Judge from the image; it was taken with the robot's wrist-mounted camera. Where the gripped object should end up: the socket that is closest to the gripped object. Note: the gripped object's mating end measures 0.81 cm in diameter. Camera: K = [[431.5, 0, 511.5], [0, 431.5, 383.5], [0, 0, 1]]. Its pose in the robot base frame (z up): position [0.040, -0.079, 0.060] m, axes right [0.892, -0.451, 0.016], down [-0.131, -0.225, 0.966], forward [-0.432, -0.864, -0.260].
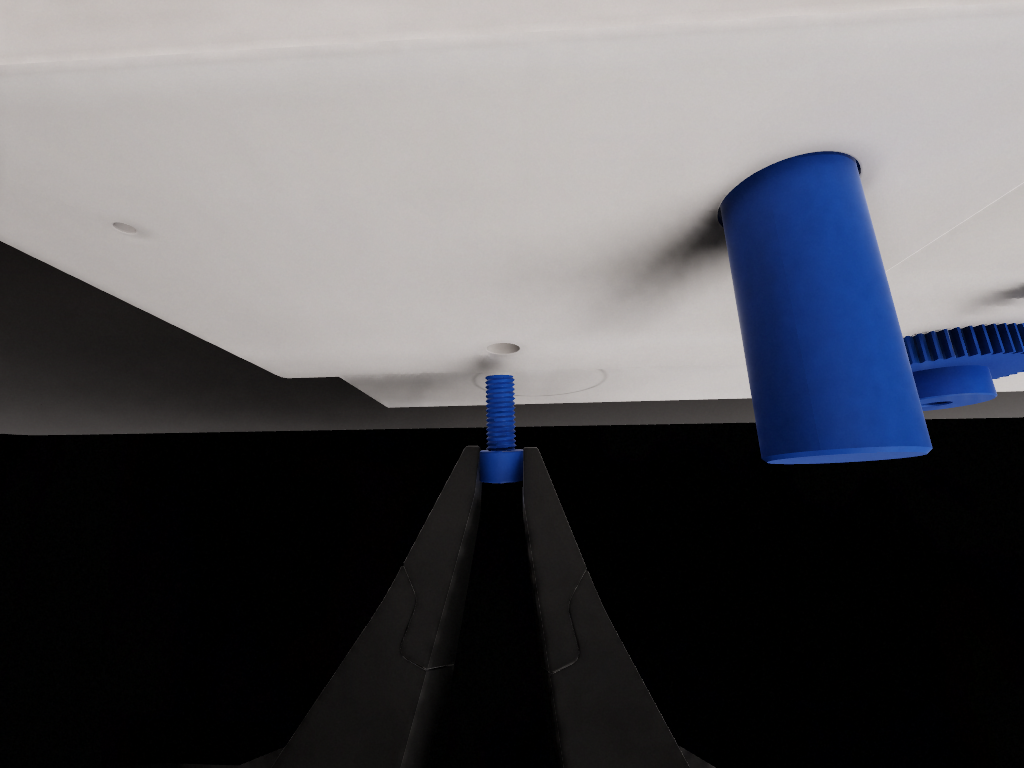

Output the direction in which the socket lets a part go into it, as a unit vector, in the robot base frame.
[0.00, 0.00, -1.00]
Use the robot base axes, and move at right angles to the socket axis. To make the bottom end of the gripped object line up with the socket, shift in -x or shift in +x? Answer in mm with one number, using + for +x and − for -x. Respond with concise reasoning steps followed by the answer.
Move right ≈ 0.9 mm, along [0.88, -0.47, 0.00]
Move away from the camera ≈ -2.9 mm, along [-0.47, -0.88, 0.00]
x: 0.9 × 0.88 + -2.9 × -0.47 = 2.2 mm
Answer: 2.2
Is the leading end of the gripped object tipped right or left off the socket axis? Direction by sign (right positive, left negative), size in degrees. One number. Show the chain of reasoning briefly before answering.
Leading end at (499, 376)
20 mm back along its center line: (501, 449)
If it were straight, that would be at (500, 449)
The difference has a component of 0.7 px right
At about 3.71 px/mm, that's 0.7 / 3.71 = 0.2 mm
Its rear end leans asin(0.2 / 20) = 1° that way, so its leading end points left
Answer: -1
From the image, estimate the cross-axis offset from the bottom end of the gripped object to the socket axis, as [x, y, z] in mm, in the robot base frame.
[2.2, 2.1, 0.0]
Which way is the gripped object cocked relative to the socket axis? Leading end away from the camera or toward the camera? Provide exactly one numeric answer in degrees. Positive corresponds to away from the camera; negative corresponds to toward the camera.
-9
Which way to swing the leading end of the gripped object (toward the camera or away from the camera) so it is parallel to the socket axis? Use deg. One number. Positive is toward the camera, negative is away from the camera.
-9
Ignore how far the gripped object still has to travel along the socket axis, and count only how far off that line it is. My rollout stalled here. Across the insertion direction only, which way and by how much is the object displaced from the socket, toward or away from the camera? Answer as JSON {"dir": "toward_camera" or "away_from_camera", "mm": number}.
{"dir": "away_from_camera", "mm": 2.9}
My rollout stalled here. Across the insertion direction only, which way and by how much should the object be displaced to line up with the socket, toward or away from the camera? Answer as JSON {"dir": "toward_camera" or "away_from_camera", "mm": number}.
{"dir": "toward_camera", "mm": 2.9}
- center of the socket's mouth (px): (503, 349)
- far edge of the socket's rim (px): (503, 354)
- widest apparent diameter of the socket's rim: 33 px
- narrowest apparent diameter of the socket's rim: 11 px
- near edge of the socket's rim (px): (503, 343)
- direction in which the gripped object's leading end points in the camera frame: [-0.02, -0.99, 0.10]
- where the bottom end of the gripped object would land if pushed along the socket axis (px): (499, 352)
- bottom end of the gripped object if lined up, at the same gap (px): (503, 373)
